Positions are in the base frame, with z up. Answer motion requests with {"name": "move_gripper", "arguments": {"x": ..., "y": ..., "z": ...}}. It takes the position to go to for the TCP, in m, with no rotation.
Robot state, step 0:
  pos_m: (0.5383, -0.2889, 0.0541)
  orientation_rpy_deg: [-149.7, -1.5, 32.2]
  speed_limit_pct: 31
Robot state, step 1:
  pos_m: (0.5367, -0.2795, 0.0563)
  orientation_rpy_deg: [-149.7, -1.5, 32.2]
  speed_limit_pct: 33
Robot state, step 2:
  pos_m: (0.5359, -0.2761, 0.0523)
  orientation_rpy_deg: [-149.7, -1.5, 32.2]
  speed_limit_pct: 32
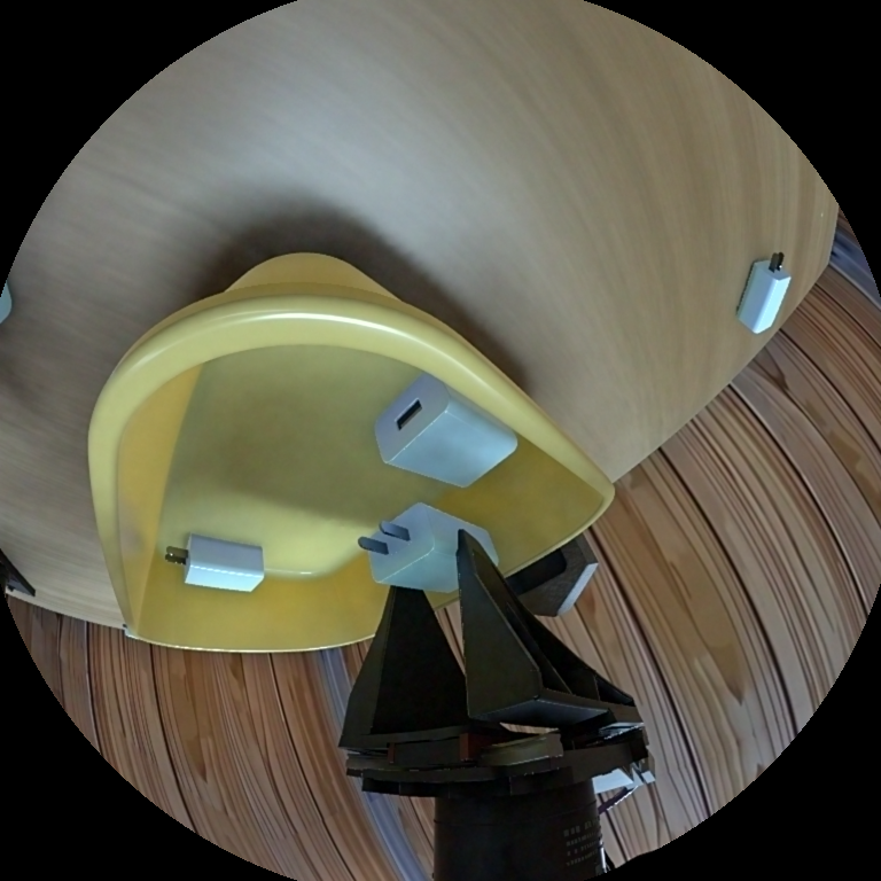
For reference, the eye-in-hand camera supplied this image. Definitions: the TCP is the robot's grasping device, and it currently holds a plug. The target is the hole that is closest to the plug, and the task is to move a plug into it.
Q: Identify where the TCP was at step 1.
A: (0.5367, -0.2795, 0.0563)
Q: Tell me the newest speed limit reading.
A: 32%
